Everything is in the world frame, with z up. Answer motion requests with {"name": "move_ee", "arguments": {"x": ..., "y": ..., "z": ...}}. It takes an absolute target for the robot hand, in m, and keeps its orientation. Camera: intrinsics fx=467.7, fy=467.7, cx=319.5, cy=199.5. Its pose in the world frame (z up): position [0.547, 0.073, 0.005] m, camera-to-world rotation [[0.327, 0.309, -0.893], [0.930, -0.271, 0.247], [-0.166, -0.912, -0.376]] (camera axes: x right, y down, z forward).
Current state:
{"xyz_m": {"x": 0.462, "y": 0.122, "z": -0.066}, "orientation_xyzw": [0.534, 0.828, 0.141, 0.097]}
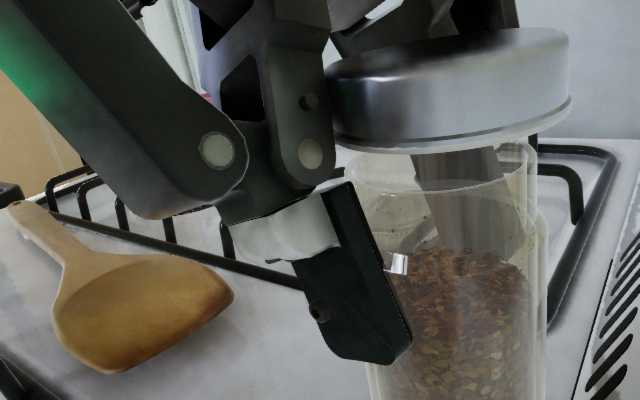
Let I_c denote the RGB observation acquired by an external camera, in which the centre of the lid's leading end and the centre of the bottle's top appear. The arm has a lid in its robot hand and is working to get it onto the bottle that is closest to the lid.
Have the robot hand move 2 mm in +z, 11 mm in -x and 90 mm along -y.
{"name": "move_ee", "arguments": {"x": 0.451, "y": 0.032, "z": -0.064}}
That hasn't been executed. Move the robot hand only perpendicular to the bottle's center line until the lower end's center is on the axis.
{"name": "move_ee", "arguments": {"x": 0.460, "y": 0.121, "z": -0.066}}
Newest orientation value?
[0.534, 0.828, 0.141, 0.097]
